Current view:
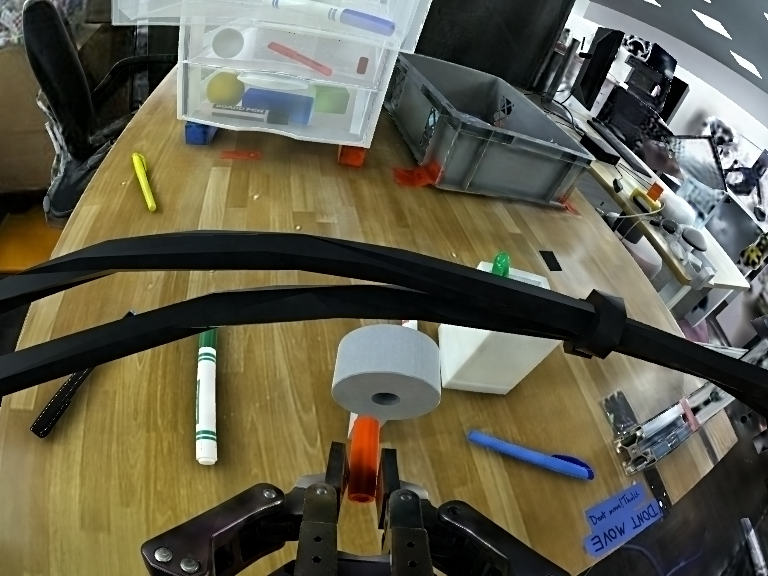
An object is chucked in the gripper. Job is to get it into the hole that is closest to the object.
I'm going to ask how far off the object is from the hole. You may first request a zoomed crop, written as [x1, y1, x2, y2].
[300, 360, 450, 510]
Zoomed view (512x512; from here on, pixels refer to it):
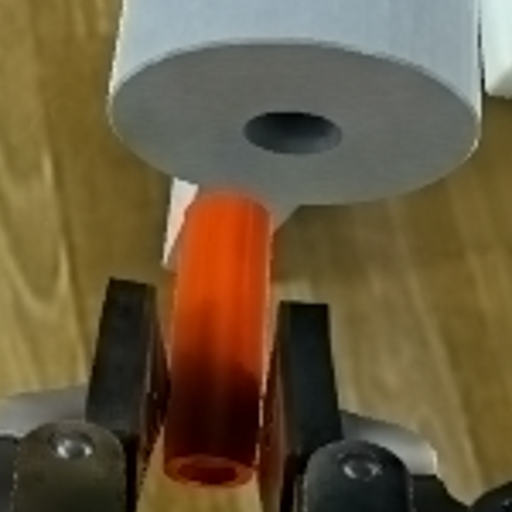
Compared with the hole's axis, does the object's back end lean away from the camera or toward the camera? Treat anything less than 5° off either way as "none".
toward
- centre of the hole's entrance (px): (292, 134)
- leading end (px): (227, 217)
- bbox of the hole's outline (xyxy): [243, 111, 343, 155]
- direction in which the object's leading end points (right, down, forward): [0.03, -0.57, 0.82]
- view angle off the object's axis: 56°
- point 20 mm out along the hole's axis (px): (284, 242)
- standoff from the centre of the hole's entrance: 16.3 mm
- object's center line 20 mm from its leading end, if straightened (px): (216, 331)
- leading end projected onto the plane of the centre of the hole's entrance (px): (236, 130)
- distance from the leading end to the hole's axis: 9.6 mm
